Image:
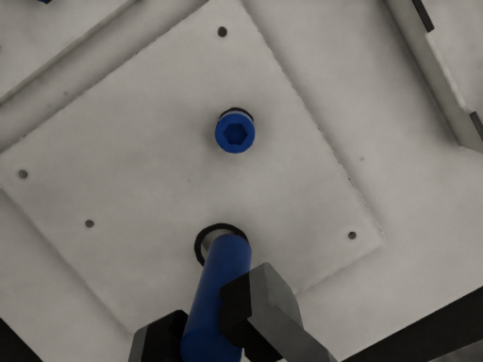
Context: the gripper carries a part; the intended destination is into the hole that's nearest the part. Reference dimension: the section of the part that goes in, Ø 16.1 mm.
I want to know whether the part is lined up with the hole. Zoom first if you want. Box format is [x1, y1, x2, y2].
[120, 160, 320, 360]
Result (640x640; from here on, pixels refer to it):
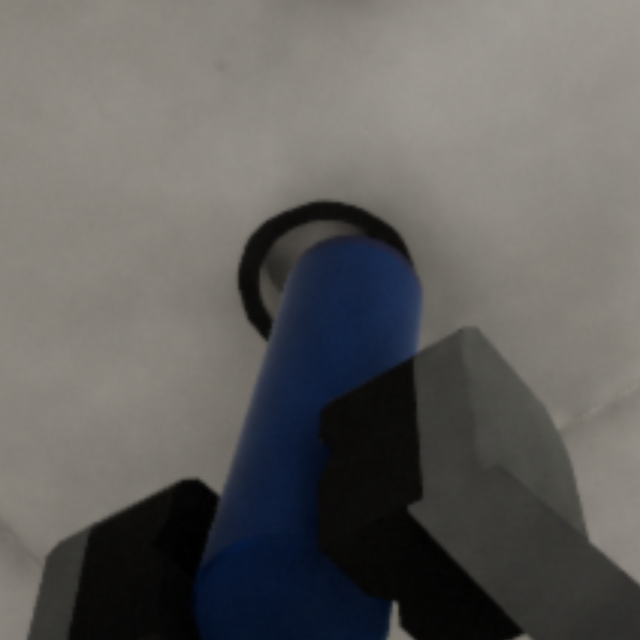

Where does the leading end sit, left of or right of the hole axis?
Right

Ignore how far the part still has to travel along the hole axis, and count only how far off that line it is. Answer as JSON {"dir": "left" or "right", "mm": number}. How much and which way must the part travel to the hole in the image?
{"dir": "left", "mm": 3.2}

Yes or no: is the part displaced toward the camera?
Yes

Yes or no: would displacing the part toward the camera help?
No

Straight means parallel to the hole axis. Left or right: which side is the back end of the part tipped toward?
Left

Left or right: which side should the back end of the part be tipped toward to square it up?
Right

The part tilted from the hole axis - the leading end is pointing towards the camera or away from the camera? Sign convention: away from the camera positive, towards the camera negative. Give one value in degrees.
-4.1

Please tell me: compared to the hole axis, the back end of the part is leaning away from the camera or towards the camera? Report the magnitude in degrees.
Away, 4.1 deg

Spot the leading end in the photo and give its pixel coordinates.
[354, 294]

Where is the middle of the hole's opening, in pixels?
[328, 284]

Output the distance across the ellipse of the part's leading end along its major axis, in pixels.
138 px

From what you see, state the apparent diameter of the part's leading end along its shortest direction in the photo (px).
120 px

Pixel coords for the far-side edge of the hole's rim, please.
[323, 346]

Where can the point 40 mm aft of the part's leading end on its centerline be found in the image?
[303, 529]

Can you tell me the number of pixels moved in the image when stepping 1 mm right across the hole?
8.1

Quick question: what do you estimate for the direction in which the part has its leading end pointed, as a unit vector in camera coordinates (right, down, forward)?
[0.08, -0.34, 0.94]

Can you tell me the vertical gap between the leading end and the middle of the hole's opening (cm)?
0.91 cm

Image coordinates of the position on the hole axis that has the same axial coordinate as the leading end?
[324, 318]

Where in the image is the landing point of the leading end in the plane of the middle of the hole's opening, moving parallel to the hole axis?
[356, 261]

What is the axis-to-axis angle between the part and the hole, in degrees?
6.2 deg
